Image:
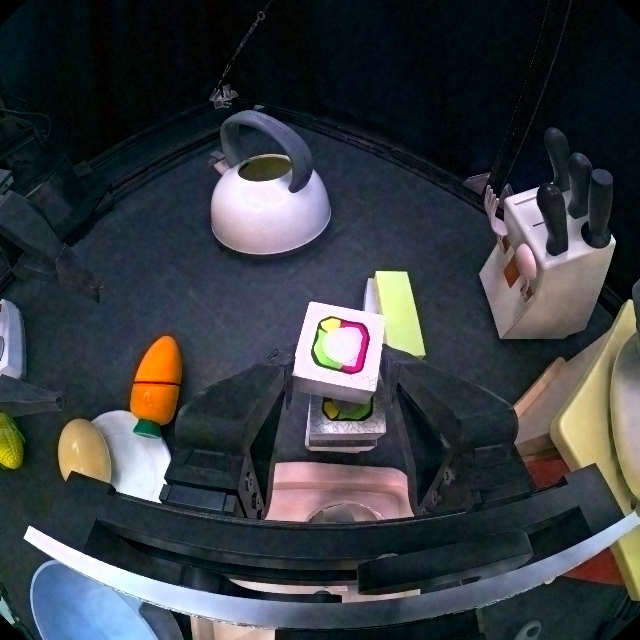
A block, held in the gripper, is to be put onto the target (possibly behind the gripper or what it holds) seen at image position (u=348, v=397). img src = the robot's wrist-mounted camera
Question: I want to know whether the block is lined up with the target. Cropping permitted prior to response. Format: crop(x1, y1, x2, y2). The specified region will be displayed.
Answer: crop(210, 280, 410, 480)
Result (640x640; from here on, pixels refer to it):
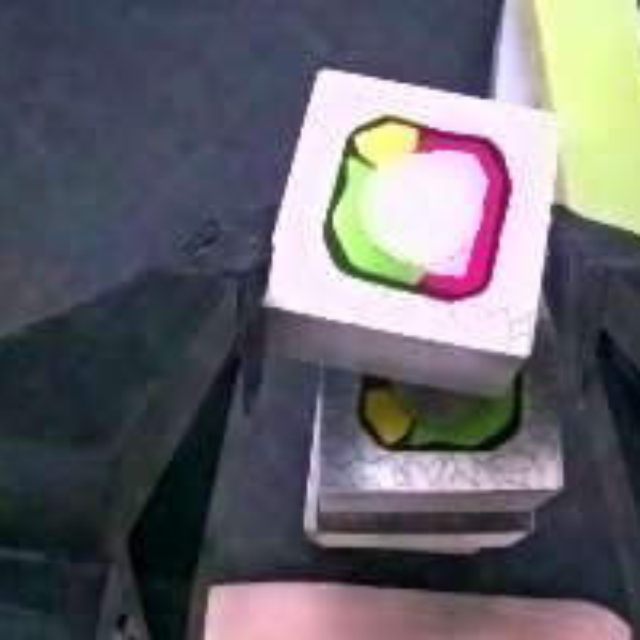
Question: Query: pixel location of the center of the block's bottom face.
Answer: [406, 266]
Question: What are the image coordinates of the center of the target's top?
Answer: [441, 376]
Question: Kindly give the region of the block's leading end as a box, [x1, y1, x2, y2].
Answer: [265, 143, 533, 401]
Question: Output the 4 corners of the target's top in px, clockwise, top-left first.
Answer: [322, 266], [553, 269], [566, 490], [316, 491]
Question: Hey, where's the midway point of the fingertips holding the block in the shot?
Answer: [403, 226]
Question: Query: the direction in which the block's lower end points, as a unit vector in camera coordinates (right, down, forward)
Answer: [-0.02, 0.50, 0.87]
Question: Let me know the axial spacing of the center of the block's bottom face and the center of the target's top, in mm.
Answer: 4
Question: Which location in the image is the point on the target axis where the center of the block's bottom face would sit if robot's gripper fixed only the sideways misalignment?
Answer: [444, 370]
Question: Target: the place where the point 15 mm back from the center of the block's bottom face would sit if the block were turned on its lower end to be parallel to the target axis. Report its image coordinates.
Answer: [413, 227]
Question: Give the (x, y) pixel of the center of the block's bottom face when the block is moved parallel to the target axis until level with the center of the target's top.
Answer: [404, 275]
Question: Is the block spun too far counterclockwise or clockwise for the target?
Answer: Clockwise
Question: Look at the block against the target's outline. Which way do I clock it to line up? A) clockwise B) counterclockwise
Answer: B
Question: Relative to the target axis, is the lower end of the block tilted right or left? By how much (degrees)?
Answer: 0°
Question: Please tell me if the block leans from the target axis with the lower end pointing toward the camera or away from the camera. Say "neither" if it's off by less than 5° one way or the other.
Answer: neither
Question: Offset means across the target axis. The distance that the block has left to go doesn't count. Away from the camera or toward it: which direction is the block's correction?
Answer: Toward the camera.
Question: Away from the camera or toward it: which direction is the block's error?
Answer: Away from the camera.
